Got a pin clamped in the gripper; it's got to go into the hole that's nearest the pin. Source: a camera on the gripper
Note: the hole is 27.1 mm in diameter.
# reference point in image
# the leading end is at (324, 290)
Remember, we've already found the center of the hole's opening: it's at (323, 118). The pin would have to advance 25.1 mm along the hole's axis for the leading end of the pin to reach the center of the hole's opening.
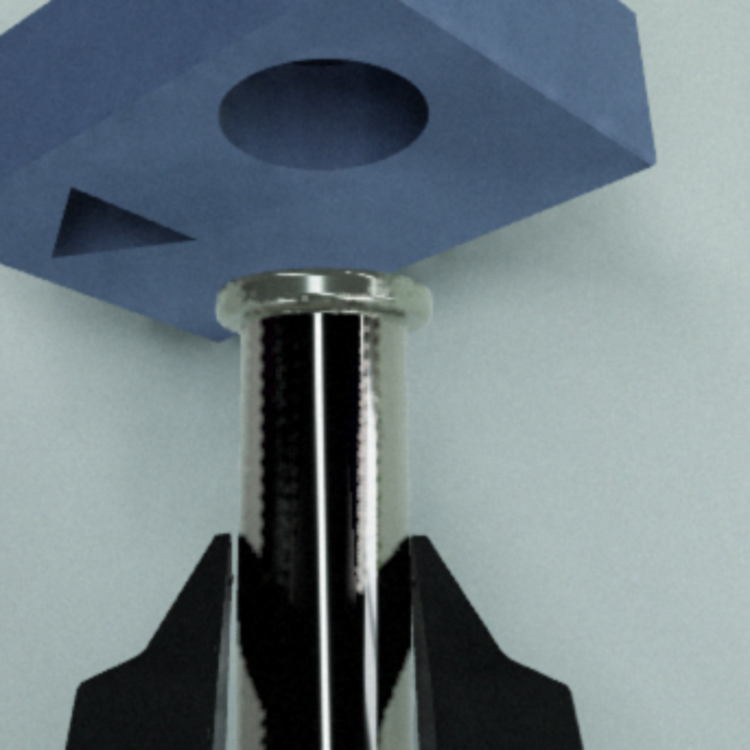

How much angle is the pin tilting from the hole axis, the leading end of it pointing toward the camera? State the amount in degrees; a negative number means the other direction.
12
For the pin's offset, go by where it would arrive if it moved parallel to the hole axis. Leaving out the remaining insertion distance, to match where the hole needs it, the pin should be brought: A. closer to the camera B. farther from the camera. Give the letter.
B
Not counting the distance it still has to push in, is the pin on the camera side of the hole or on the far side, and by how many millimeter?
On the camera side, 1.8 mm.
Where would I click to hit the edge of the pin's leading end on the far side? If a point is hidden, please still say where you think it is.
(325, 311)
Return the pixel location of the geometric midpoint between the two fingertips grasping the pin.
(325, 558)
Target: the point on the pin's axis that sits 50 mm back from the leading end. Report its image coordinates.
(323, 735)
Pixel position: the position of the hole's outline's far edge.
(324, 170)
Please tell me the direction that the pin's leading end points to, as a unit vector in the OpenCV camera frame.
[0.00, -0.97, 0.26]
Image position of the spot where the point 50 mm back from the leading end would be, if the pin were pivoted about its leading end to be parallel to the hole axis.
(332, 733)
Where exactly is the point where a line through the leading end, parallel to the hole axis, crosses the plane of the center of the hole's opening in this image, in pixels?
(320, 110)
